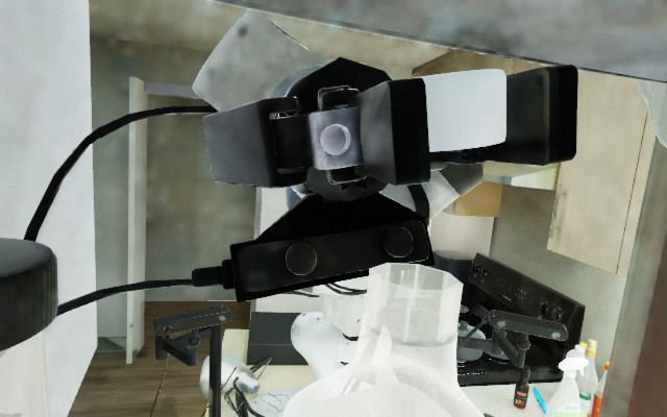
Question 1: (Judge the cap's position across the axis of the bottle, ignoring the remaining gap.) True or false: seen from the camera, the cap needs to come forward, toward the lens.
True
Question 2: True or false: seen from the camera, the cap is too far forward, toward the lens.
False
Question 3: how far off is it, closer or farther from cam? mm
farther, 3 mm
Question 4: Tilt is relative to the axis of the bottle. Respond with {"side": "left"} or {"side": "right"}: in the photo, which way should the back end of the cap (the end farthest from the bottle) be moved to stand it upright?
{"side": "right"}
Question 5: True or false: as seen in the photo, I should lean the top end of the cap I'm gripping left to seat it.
False
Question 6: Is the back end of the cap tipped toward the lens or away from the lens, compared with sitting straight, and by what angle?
Toward the lens, 8°
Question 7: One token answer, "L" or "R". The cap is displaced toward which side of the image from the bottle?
R
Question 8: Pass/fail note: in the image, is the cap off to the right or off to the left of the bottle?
Off to the right
